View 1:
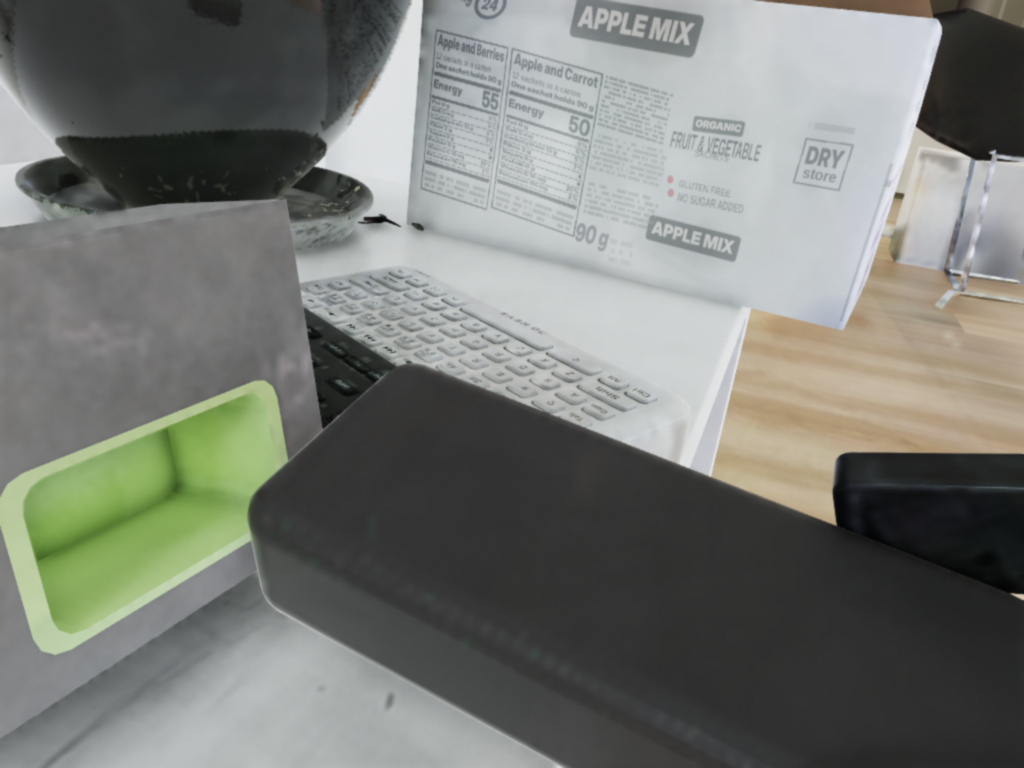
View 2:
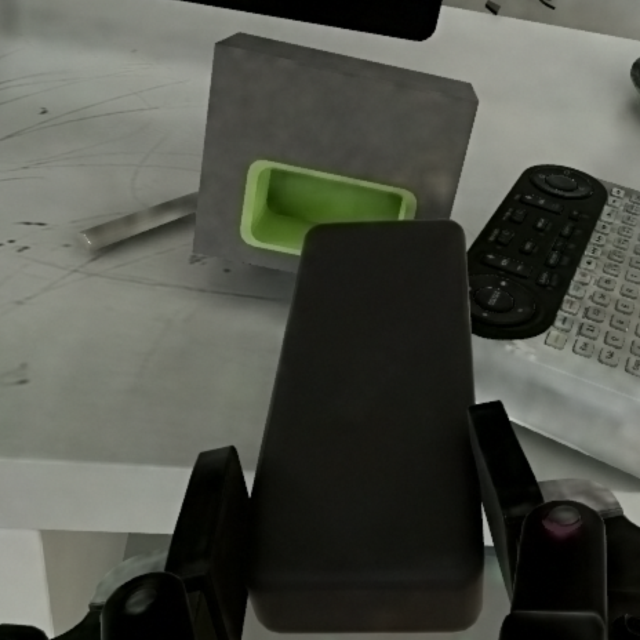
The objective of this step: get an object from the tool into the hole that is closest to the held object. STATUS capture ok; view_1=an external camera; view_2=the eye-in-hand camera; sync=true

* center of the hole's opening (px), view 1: (171, 501)
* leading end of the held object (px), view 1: (330, 467)
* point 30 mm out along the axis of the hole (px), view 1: (310, 531)
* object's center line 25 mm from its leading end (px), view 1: (454, 524)
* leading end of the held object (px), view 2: (387, 248)
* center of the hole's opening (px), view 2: (327, 218)
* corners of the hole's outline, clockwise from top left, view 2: (259, 164), (408, 195), (392, 268), (249, 240)
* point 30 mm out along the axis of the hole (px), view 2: (317, 252)
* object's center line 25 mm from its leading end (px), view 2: (383, 305)
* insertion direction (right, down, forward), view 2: [0.01, -0.41, 0.91]
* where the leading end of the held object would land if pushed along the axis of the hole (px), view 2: (388, 229)
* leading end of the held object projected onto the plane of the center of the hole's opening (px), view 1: (258, 455)
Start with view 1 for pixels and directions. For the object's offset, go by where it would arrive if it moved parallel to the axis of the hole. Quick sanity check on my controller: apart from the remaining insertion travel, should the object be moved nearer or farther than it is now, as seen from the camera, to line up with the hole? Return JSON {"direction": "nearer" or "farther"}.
{"direction": "nearer"}
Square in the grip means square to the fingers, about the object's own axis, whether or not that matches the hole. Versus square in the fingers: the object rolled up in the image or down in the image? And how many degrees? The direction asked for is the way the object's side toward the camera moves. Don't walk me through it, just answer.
3° up
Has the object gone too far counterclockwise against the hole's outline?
Yes
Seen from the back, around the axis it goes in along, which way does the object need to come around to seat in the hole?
Clockwise
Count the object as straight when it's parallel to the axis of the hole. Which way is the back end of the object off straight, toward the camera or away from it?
Away from the camera, by 11°.
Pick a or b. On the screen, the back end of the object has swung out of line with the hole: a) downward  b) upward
a
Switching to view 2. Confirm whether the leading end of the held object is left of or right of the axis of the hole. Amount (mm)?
19 mm right
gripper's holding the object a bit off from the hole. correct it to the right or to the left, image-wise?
to the left
